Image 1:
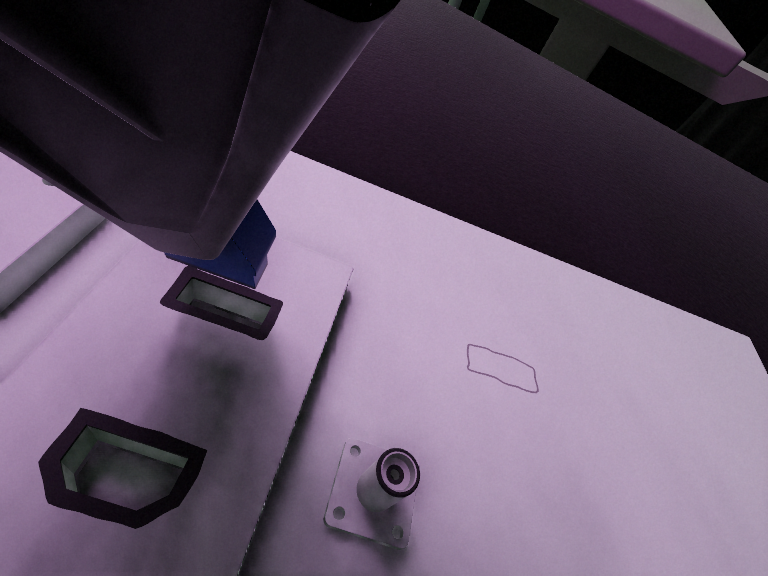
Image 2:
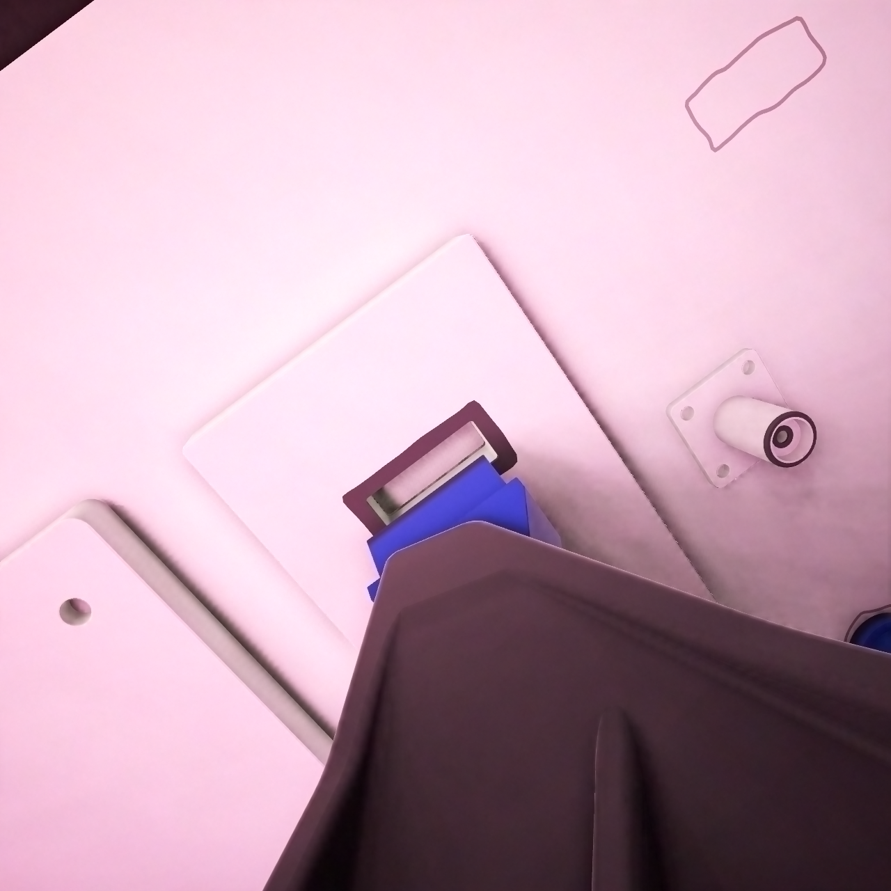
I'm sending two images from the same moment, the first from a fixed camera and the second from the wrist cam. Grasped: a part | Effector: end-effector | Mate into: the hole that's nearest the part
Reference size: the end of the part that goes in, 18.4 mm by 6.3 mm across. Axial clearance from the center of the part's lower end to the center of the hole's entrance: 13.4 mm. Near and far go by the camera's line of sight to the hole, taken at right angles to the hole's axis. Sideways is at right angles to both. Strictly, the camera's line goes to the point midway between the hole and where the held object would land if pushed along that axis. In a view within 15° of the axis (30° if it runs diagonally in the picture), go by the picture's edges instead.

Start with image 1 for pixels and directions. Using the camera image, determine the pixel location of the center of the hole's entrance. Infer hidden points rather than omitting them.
(225, 302)
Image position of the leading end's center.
(218, 260)
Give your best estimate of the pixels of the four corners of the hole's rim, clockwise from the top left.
(191, 275), (272, 305), (259, 330), (174, 299)
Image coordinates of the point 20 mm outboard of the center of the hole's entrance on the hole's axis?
(225, 242)
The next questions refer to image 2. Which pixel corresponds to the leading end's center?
(437, 513)
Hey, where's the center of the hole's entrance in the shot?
(433, 478)
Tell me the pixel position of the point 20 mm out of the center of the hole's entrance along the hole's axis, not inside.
(458, 524)
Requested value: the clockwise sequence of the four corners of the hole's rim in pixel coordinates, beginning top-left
(364, 499), (472, 418), (500, 457), (394, 537)
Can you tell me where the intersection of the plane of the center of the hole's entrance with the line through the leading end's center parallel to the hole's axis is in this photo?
(422, 484)
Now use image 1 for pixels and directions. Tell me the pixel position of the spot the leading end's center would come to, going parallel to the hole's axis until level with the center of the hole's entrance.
(218, 299)
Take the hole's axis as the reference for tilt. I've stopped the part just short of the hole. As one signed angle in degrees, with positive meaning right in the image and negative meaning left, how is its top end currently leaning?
-7°
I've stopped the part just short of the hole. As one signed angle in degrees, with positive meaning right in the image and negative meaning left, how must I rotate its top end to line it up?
7°
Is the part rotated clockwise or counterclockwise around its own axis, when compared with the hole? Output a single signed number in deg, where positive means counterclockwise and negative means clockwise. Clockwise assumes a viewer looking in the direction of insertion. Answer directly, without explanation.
0
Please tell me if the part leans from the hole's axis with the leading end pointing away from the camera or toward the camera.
away
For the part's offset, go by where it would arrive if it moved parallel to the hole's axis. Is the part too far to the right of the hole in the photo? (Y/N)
N
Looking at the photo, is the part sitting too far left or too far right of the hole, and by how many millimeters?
Too far left, 1 mm
